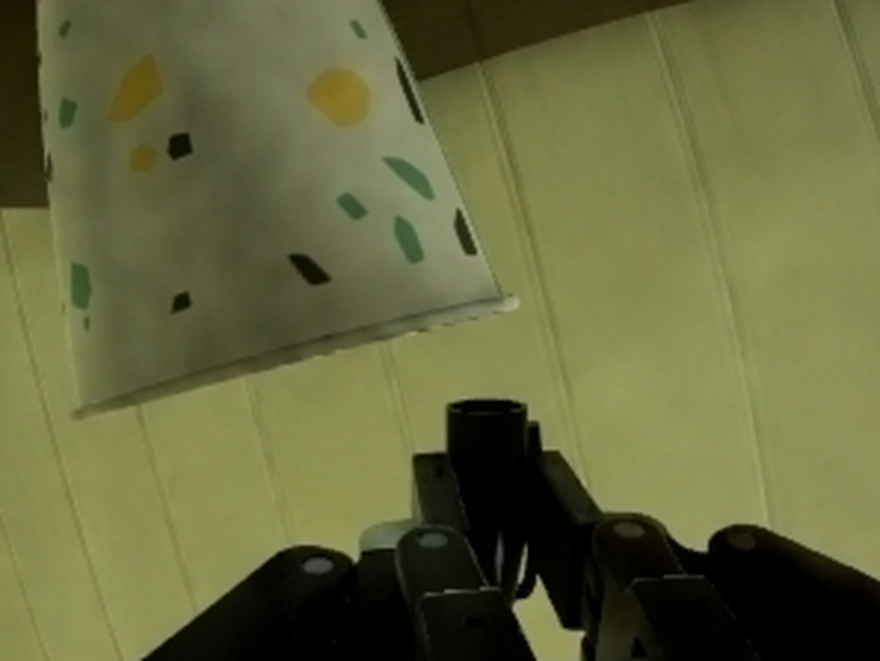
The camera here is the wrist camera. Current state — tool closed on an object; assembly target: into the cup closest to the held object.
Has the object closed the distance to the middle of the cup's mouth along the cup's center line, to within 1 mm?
No
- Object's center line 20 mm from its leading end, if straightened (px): (507, 498)

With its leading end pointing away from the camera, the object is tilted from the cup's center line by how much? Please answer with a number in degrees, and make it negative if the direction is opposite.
-6

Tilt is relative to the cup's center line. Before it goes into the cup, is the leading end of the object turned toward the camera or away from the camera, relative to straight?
toward
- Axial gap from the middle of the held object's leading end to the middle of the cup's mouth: 18 mm
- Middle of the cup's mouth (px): (290, 362)

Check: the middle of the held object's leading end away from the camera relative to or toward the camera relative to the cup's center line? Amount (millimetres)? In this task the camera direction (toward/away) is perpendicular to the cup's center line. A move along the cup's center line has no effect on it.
Unclear from this view: probably between 4 mm toward and 17 mm away. A closer look or another angle would help.
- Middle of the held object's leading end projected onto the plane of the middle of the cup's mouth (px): (466, 320)

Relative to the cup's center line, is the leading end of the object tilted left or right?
Right

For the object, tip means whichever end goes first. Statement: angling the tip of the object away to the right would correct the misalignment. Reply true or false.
false
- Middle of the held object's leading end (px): (486, 405)
